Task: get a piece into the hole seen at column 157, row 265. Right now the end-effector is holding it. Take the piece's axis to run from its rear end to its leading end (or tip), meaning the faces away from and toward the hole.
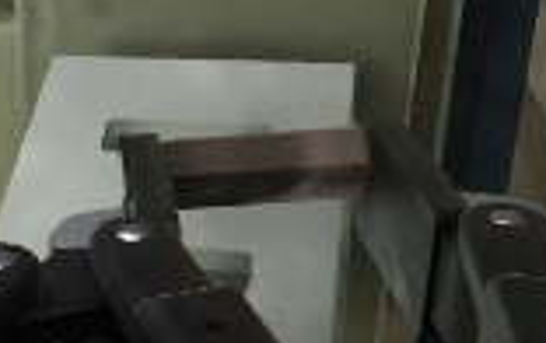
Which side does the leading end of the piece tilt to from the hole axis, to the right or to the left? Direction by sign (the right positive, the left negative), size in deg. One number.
-7.4
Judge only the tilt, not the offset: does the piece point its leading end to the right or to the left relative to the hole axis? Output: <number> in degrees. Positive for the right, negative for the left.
-7.4
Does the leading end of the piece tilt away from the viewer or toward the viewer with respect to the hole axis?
Away
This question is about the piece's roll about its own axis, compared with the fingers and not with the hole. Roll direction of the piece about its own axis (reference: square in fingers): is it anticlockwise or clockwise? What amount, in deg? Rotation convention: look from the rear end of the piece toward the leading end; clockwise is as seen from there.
Anticlockwise, 1.7°
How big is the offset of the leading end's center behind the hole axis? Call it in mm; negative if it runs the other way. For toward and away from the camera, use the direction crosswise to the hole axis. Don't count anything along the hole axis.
-4.1
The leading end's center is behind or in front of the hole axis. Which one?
In front
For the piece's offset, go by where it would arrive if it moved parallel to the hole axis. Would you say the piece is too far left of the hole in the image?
No
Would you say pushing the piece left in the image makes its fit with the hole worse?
No
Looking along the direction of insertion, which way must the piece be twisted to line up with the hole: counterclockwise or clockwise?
clockwise
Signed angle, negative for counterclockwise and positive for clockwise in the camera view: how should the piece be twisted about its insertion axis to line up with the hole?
14.9°
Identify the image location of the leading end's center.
[255, 184]
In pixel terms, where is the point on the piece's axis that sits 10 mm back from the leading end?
[262, 162]
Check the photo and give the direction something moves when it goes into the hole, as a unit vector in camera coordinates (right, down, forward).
[0.19, 0.64, 0.75]
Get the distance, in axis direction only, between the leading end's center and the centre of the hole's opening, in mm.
27.5 mm
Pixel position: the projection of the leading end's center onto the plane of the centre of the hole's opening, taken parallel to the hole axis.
[263, 265]
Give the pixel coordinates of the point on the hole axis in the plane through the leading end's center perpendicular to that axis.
[137, 187]
